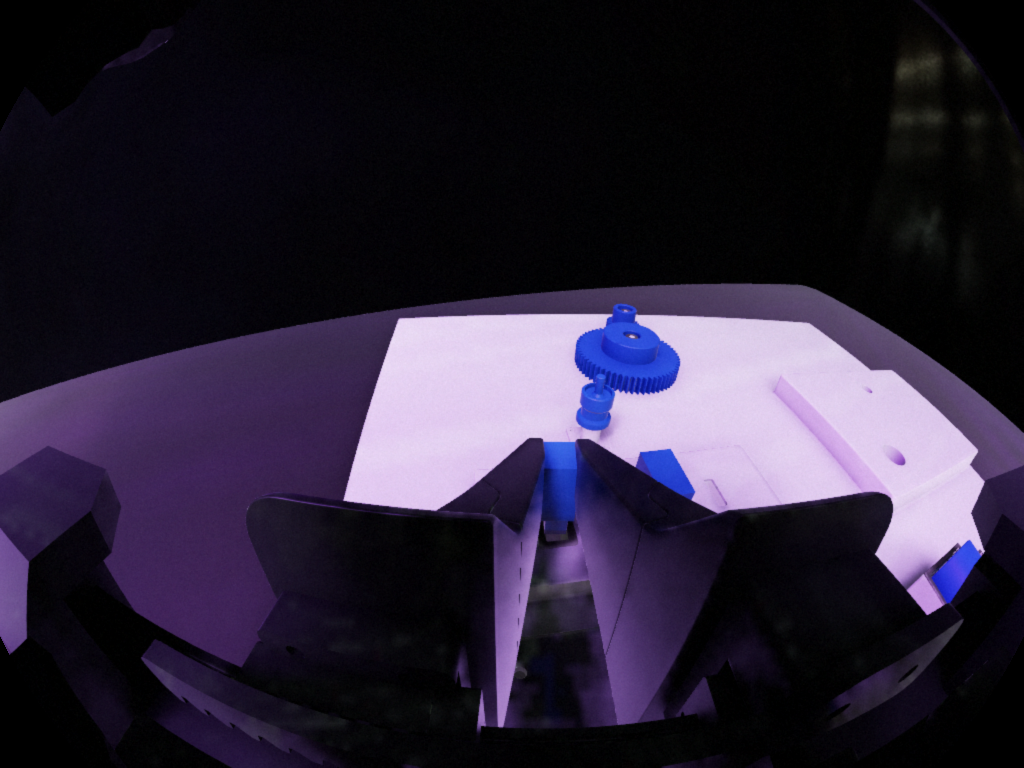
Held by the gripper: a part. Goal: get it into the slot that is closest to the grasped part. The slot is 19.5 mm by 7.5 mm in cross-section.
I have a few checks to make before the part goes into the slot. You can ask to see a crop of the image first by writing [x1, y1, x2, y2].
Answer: [470, 420, 630, 580]
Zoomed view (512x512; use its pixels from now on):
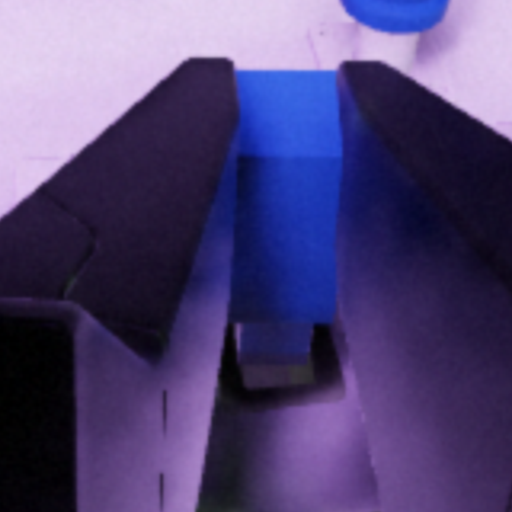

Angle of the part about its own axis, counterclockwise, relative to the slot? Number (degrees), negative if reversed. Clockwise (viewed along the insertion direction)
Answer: -8.2

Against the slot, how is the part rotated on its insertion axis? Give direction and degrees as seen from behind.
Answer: Clockwise 8.2°

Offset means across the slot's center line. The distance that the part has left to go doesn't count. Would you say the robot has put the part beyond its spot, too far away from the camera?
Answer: No

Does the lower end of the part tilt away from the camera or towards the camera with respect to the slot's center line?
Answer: Away

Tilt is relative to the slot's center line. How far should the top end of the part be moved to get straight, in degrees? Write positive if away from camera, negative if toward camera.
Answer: +5.0°

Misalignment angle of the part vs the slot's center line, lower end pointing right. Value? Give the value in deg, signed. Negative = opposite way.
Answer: 1.0

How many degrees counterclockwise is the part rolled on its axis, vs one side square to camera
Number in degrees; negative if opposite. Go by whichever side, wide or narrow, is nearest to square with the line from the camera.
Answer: 8.1
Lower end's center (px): (268,286)
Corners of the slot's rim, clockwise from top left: (214,242), (282,237), (319,382), (244,390)
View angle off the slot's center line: 38.1°
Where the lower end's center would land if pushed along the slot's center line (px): (262,325)
